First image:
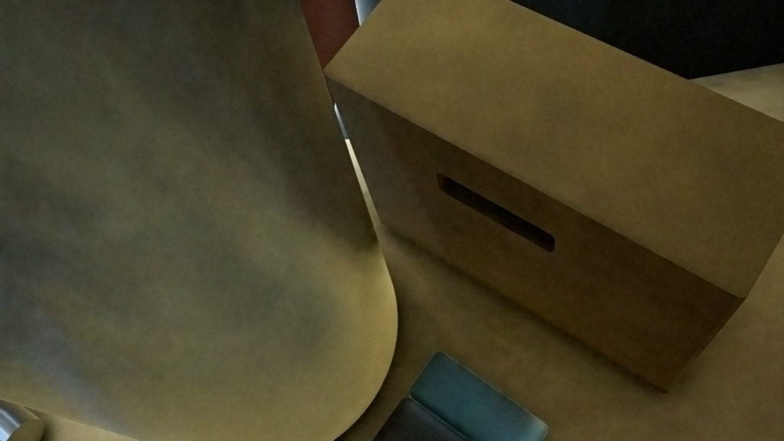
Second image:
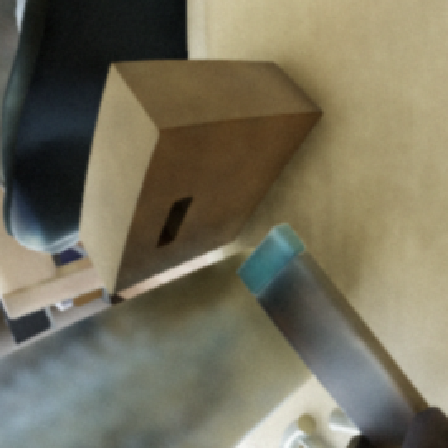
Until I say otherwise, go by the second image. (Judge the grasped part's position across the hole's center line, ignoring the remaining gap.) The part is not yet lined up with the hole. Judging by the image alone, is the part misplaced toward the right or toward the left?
Toward the right

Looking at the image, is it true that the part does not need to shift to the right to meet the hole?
Yes

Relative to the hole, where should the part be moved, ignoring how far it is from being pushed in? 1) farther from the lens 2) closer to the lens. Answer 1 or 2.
1
